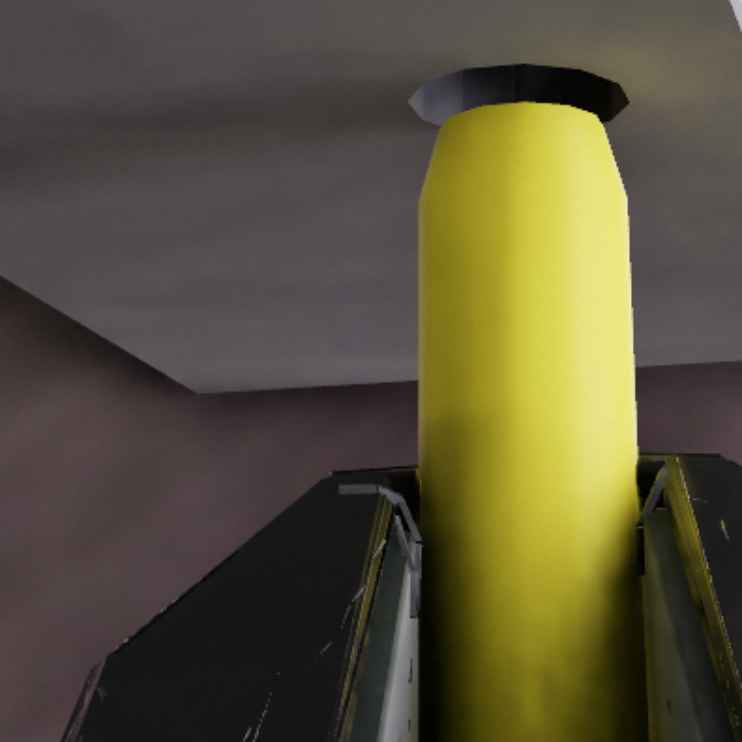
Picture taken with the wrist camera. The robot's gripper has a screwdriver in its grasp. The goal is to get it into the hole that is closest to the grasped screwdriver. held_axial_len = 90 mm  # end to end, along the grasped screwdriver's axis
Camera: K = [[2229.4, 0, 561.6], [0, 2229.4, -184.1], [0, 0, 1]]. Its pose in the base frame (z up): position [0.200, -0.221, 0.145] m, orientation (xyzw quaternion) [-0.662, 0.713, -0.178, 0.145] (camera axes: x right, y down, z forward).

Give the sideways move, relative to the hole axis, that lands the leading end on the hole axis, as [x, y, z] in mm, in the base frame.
[0.0, 0.1, -1.7]
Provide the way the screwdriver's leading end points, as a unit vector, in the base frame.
[1.00, -0.05, 0.02]
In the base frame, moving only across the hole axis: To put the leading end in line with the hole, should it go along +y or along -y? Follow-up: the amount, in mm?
0.1 mm +y
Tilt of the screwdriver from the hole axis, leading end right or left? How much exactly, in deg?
1° left
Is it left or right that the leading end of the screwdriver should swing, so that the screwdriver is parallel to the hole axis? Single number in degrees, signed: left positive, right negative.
-1
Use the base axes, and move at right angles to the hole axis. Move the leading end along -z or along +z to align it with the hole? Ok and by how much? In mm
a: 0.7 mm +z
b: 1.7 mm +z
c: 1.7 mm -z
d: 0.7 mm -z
c
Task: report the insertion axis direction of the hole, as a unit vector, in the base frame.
[1.00, -0.07, 0.00]
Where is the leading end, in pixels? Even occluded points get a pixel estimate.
[521, 128]
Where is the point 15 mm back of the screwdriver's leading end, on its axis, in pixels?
[529, 508]
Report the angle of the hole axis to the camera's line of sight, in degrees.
71
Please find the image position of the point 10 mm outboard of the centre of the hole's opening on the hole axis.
[520, 341]
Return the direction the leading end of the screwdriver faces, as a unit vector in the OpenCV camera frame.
[-0.03, -0.90, 0.43]
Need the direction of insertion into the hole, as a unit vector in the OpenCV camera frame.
[-0.02, -0.89, 0.45]
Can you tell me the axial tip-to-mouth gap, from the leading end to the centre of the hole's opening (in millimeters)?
1.7
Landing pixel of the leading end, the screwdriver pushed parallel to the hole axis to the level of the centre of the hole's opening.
[521, 88]
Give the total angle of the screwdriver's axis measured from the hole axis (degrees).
1
